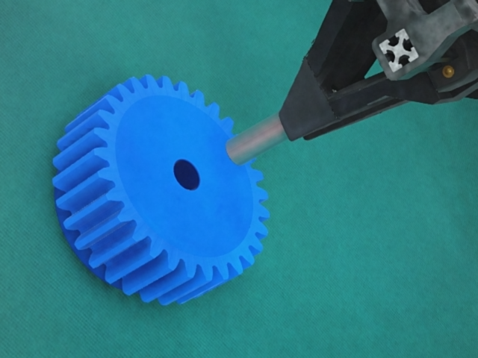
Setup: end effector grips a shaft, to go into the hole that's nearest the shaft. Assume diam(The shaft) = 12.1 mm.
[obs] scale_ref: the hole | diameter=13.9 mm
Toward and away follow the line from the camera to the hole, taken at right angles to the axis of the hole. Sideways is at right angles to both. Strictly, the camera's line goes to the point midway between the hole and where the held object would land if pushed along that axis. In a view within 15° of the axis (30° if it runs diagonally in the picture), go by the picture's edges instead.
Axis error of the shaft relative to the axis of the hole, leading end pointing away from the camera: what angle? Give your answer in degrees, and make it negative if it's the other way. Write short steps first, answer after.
Leading end at (234, 153)
20 mm back along its center line: (271, 132)
If it were straight, that would be at (266, 132)
The difference has a component of 4.4 px away from the camera
At about 1.49 px/mm, that's 4.4 / 1.49 = 3.0 mm
Its back end leans asin(3.0 / 20) = 9° that way, so its leading end points towards the camera
So: -9
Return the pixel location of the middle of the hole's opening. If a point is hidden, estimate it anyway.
(187, 174)
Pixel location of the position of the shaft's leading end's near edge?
(228, 157)
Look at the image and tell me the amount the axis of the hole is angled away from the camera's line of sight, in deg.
48
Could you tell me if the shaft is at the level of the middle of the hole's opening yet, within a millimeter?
No
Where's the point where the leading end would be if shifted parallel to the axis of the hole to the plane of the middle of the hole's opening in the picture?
(189, 181)
